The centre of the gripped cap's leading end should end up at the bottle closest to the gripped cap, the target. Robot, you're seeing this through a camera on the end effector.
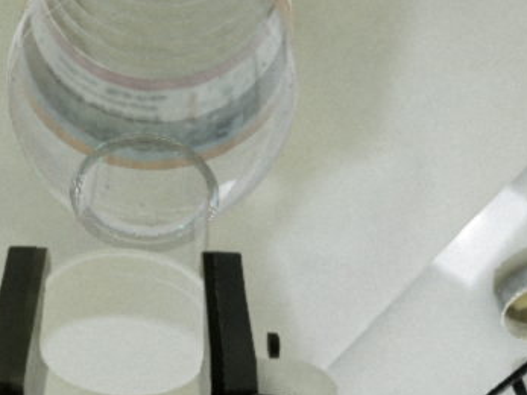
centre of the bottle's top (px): (143, 202)
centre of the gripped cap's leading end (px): (126, 297)
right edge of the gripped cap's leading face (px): (209, 303)
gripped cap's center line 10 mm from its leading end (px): (122, 347)
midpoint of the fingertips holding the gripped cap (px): (126, 286)
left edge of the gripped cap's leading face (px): (43, 290)
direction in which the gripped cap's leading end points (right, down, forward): [0.06, -0.83, 0.56]
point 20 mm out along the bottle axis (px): (138, 276)
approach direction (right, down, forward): [0.05, -0.72, 0.69]
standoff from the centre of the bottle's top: 25.3 mm
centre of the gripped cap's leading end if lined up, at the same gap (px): (136, 298)

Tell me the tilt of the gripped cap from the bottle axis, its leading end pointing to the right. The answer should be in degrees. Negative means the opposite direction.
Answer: 0

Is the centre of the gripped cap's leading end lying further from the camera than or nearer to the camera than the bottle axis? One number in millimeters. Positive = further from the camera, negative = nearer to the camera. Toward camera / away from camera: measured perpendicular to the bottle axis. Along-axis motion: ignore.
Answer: -0.1

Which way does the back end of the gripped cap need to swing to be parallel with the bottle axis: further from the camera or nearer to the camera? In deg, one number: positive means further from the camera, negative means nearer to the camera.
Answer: -10

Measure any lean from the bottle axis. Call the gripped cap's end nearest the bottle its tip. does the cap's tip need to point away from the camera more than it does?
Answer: yes
